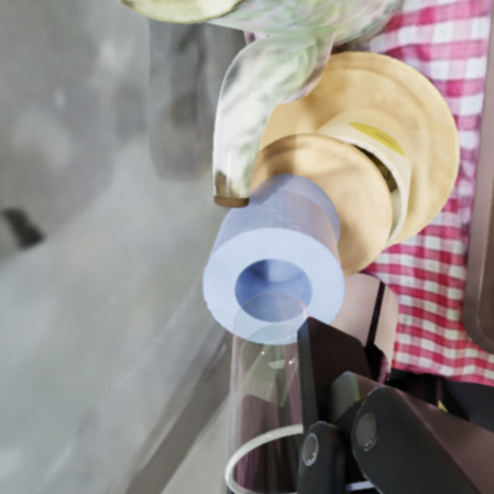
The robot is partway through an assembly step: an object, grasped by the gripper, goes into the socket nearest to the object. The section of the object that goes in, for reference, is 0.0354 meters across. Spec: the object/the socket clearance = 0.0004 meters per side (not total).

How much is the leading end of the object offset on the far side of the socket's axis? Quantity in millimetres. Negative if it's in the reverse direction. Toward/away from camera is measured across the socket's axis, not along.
-2.6
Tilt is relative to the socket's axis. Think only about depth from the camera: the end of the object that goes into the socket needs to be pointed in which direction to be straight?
Away from the camera
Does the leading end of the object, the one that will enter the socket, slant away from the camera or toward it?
toward
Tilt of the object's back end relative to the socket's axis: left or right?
Right
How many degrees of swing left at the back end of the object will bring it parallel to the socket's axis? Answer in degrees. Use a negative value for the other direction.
10
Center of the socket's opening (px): x=273, y=292
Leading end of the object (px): x=271, y=317
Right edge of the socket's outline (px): x=312, y=294
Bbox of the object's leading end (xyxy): [234, 289, 306, 342]
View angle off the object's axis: 47°
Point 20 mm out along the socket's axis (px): x=271, y=322
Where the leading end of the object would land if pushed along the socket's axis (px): x=273, y=287
